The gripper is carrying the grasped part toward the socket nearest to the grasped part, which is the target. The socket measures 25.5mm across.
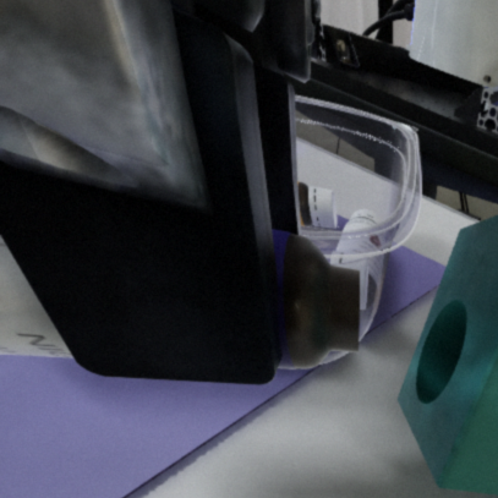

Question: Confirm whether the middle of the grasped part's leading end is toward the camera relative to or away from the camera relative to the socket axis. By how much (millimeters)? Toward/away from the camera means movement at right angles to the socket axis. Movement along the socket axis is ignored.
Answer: toward, 0.7 mm
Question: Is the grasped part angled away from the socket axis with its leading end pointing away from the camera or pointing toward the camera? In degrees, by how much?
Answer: toward, 4°
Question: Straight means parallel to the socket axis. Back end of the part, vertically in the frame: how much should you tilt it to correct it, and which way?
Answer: 15°, up
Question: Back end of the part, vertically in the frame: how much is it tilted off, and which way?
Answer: 15°, down
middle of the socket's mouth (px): [438, 352]
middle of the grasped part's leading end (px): [358, 312]
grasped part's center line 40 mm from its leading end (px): [79, 278]
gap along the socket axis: 19.1 mm
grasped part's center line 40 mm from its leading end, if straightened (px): [61, 196]
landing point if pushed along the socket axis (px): [441, 345]
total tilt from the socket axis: 16°
